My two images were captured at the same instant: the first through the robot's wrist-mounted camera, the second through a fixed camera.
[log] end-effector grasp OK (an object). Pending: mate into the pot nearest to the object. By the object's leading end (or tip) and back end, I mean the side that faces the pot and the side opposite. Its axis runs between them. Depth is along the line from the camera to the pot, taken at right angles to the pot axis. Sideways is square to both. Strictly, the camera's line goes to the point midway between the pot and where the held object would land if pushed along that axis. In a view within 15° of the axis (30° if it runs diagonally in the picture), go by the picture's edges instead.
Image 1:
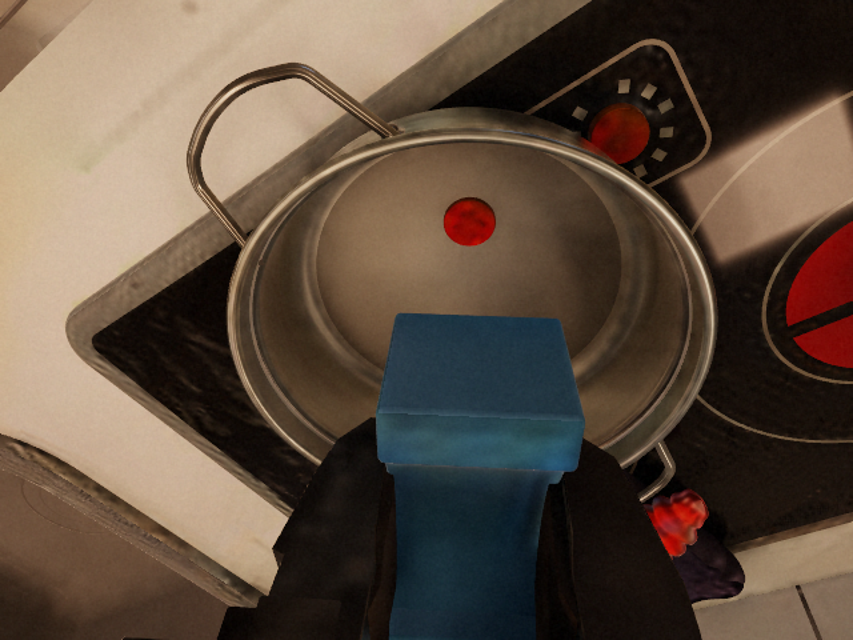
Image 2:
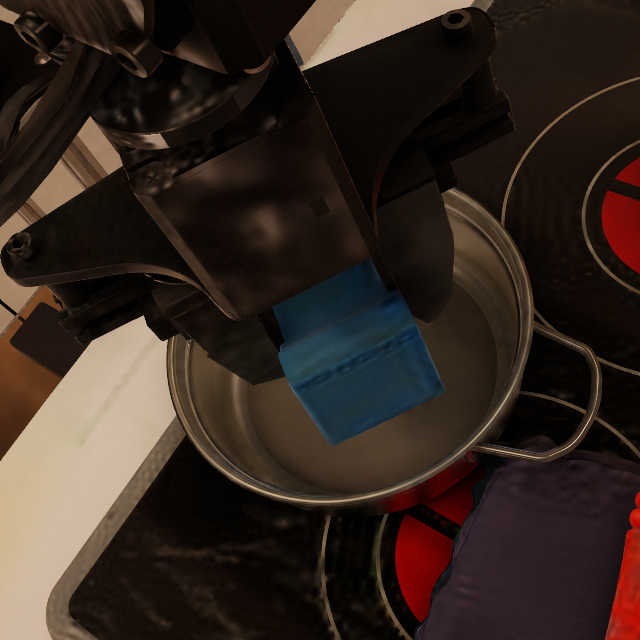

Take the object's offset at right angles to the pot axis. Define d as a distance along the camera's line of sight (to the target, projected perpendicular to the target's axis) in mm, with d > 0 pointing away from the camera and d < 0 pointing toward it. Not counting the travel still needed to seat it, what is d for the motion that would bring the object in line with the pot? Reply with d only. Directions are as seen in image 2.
10.2

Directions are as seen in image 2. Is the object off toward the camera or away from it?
toward

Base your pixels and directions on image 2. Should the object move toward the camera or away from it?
away

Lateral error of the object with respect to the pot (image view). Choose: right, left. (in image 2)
Right

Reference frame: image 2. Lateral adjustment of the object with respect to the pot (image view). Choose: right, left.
Left

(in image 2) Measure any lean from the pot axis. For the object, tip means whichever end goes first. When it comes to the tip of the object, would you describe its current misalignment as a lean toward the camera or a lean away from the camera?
Toward
